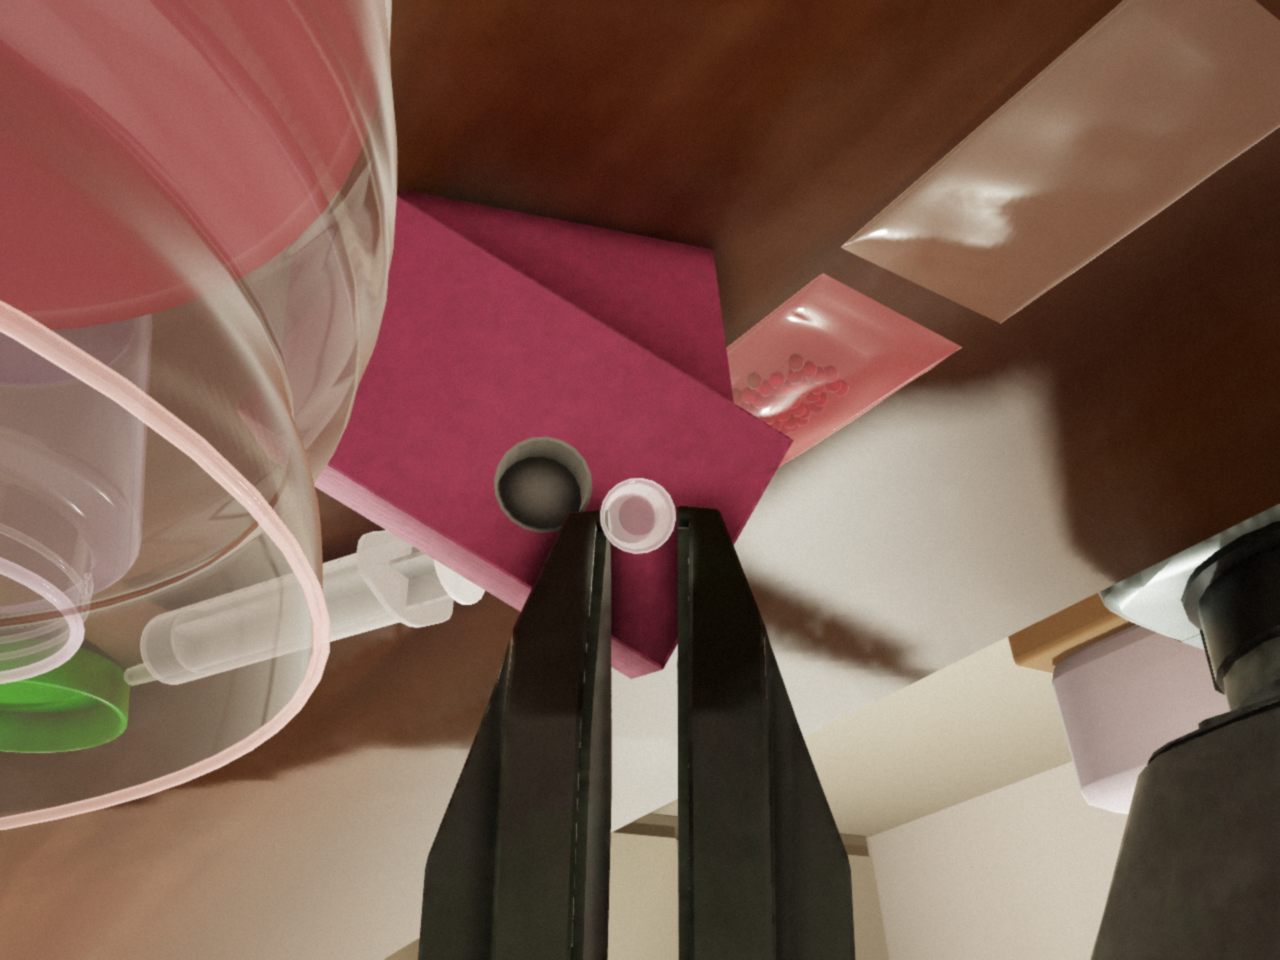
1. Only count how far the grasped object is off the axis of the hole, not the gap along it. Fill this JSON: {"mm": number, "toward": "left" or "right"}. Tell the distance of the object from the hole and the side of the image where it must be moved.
{"mm": 10.6, "toward": "left"}
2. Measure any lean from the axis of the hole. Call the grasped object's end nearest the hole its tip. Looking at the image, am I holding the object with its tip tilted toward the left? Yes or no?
No
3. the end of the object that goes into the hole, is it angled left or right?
right
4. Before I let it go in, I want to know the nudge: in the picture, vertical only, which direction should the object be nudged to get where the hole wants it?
Up
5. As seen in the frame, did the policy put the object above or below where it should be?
Below
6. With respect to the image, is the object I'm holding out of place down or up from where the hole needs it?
down
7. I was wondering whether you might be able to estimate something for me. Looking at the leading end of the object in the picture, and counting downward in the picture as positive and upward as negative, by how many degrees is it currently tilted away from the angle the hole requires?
-9°
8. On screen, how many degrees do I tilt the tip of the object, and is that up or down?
9°, down
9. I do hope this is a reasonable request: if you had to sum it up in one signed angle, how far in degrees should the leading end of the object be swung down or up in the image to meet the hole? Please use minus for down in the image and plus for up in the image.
-9°
